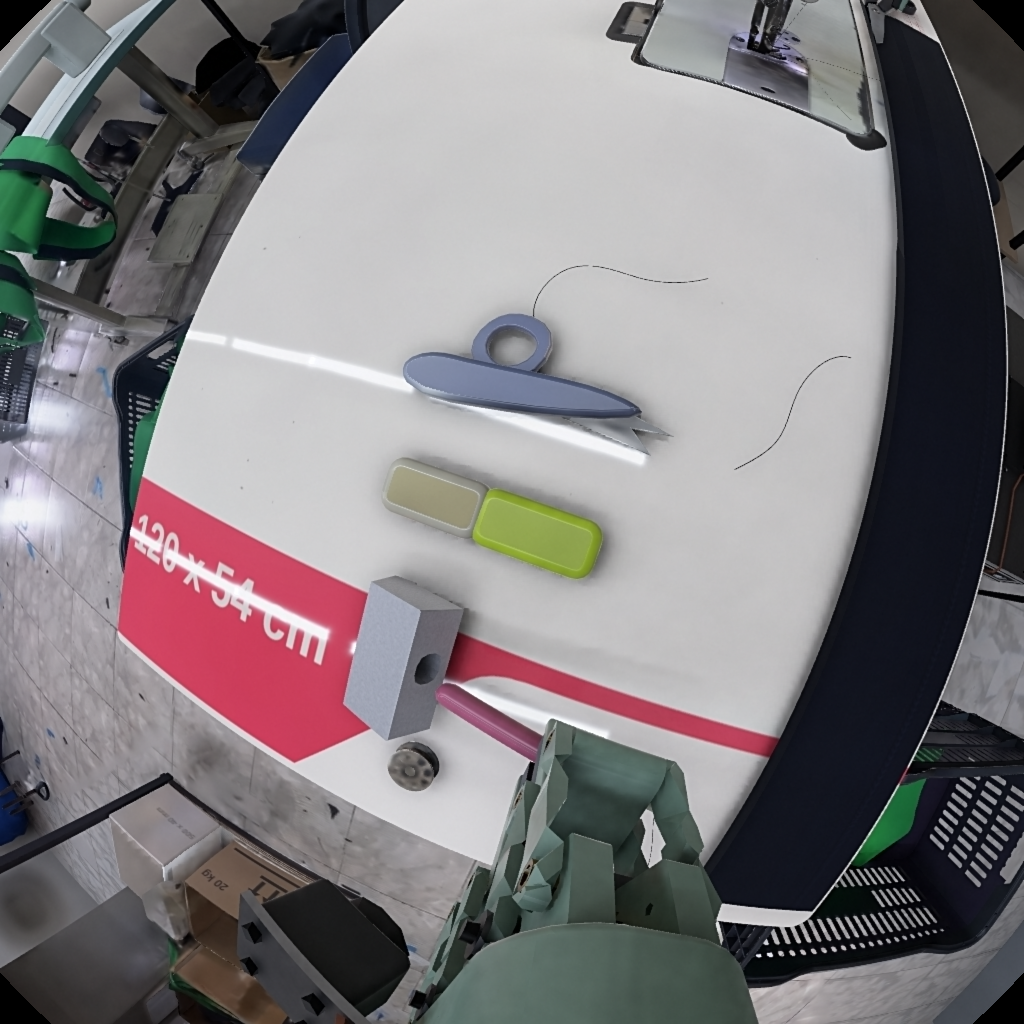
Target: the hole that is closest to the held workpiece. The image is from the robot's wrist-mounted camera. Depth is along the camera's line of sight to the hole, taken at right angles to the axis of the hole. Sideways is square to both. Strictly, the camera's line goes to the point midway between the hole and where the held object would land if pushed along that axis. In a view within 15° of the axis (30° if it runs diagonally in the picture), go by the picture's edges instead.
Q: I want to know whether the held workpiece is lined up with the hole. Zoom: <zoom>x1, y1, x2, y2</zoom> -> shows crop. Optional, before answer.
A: <zoom>360, 590, 510, 740</zoom>
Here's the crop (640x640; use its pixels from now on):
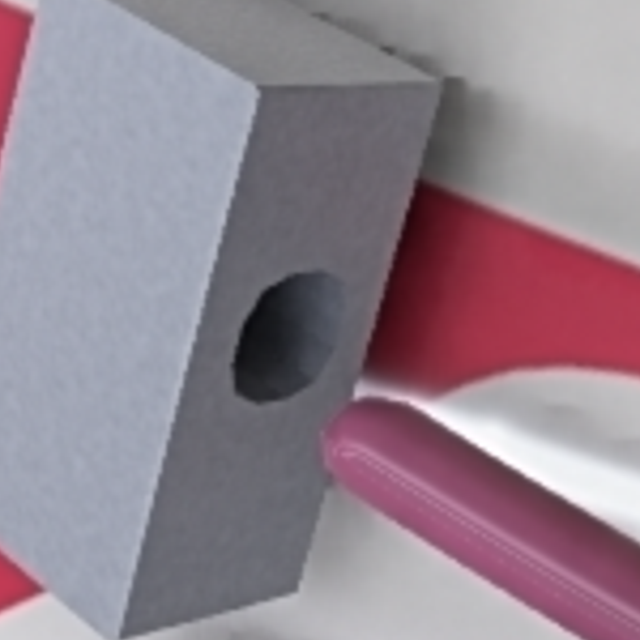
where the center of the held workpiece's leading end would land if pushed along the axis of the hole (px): (244, 357)
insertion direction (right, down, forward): [-0.78, -0.25, 0.57]
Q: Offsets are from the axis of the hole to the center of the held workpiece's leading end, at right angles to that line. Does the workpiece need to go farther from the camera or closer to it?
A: Farther from the camera, by 5 mm.
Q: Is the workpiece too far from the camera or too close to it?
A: Too close to the camera, by 5 mm.
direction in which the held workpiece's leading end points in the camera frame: [-0.82, -0.33, 0.46]
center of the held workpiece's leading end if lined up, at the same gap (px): (382, 397)
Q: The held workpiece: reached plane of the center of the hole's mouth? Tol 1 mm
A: no
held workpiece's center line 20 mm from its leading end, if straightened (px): (490, 517)
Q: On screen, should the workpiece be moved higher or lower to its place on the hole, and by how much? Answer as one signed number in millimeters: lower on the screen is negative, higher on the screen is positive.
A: +4 mm
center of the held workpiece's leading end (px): (337, 419)
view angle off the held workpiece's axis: 65 degrees
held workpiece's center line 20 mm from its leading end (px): (501, 523)
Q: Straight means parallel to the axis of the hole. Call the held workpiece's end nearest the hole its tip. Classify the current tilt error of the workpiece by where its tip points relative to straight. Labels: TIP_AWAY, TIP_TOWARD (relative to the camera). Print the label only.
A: TIP_TOWARD
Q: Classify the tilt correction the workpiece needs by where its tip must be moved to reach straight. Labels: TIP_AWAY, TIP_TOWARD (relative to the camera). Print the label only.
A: TIP_AWAY
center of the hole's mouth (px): (289, 337)
